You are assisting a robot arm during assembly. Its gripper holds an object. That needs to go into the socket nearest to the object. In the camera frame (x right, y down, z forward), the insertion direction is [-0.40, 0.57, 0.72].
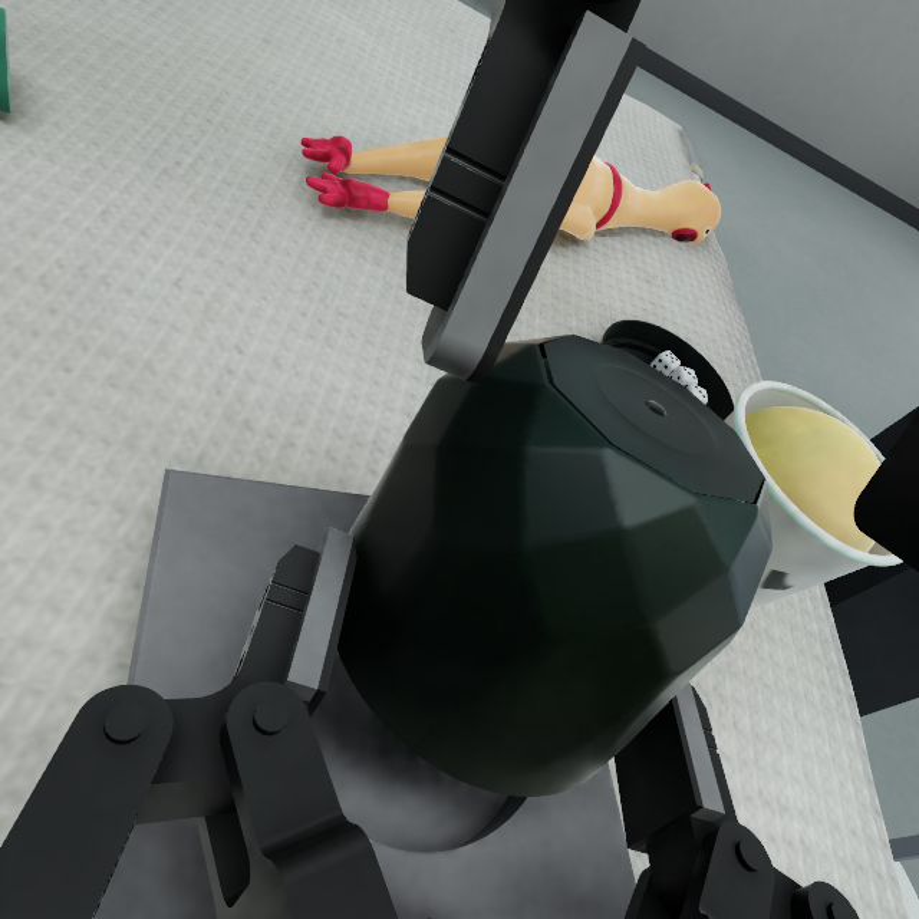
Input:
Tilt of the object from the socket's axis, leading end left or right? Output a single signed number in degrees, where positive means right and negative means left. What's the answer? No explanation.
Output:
-3
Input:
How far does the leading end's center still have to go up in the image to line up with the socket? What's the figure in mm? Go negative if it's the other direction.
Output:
-3
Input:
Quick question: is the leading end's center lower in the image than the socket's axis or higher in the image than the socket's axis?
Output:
higher
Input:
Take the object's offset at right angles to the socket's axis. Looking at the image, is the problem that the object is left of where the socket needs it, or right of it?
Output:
It's right of it.
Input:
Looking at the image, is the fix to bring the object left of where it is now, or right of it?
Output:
The fix is to bring it left.
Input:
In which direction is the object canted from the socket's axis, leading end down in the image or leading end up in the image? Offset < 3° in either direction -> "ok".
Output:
down
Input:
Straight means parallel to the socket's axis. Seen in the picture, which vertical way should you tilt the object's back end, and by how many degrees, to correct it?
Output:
Down, 14°
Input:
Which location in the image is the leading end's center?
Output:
[484, 627]
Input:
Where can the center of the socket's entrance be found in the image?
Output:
[424, 681]
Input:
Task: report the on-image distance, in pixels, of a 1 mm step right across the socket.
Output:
3.6
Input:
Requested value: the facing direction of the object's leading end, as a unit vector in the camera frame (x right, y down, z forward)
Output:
[-0.43, 0.73, 0.53]
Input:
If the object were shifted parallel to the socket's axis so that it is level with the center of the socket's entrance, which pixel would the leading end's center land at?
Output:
[433, 672]
